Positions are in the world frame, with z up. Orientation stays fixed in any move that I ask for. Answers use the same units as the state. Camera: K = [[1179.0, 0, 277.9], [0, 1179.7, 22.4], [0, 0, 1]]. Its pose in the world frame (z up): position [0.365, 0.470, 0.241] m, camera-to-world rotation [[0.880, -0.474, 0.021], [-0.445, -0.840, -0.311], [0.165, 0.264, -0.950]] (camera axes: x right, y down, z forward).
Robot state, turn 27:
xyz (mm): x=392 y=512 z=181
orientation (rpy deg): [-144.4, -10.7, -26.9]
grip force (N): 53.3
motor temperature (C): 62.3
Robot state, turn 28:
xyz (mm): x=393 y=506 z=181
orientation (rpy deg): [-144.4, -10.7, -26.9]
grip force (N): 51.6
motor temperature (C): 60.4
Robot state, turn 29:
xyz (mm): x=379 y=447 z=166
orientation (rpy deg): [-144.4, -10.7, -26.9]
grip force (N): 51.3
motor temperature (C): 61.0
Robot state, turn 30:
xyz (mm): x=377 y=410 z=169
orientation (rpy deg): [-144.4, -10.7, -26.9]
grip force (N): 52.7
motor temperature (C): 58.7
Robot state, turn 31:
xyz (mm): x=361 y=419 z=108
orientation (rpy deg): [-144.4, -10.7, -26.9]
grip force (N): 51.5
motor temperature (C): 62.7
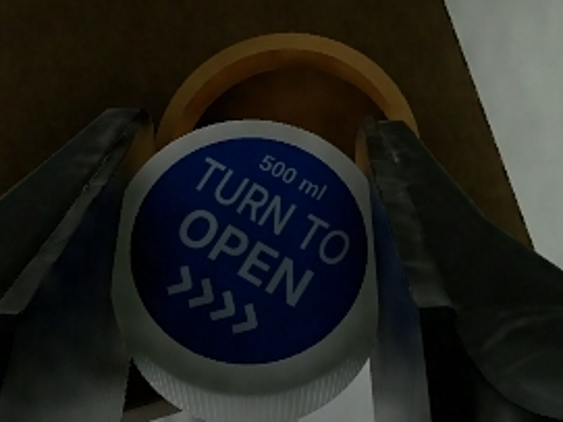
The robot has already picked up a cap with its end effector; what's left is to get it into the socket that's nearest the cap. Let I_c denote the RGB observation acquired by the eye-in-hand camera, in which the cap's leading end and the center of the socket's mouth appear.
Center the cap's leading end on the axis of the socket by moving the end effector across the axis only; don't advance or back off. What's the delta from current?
x=11 y=13 z=-11
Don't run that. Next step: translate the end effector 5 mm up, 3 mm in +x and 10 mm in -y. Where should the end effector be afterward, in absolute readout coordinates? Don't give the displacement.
x=364 y=409 z=113
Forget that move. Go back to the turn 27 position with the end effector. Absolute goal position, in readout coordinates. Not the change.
x=392 y=512 z=181
